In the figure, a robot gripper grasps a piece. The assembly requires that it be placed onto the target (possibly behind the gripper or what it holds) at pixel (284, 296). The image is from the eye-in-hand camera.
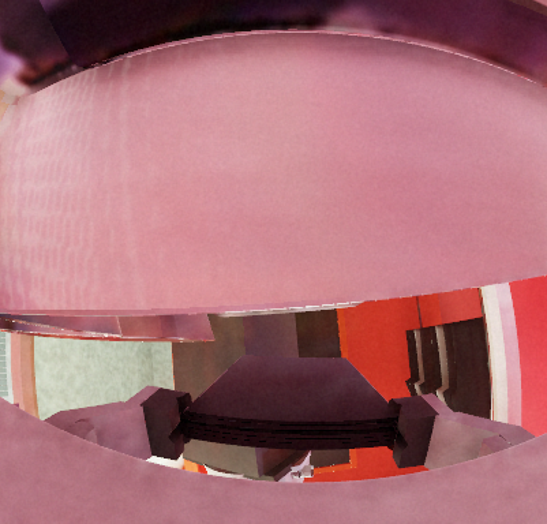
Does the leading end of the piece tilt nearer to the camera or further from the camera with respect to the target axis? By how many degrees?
nearer, 8.2°

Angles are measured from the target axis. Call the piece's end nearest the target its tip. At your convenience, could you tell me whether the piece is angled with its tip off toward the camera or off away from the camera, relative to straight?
Toward

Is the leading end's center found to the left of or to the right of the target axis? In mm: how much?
right, 1 mm

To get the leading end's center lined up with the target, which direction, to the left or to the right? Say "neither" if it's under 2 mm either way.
neither

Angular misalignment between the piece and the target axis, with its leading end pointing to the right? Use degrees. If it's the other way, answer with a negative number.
+6.3

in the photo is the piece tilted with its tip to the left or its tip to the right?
right

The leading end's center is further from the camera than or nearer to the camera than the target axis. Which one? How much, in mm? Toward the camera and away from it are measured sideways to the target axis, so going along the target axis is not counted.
Can't tell exactly from this view: probably between 0 mm and 16 mm further. I'd look again from closer, or from another side.

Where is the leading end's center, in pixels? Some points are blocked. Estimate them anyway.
(293, 377)

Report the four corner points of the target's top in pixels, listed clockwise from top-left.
(69, 257), (487, 223), (359, 306), (218, 317)

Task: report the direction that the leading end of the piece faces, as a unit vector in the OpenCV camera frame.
[0.03, -0.99, 0.14]

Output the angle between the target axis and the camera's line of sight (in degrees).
80.6°

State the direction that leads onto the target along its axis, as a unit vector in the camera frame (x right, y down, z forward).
[-0.09, -0.96, 0.28]

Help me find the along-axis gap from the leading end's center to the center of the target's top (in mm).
36 mm

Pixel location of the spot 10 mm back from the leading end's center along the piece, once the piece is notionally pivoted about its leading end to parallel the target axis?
(295, 399)

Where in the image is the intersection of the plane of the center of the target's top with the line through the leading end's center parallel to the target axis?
(286, 298)
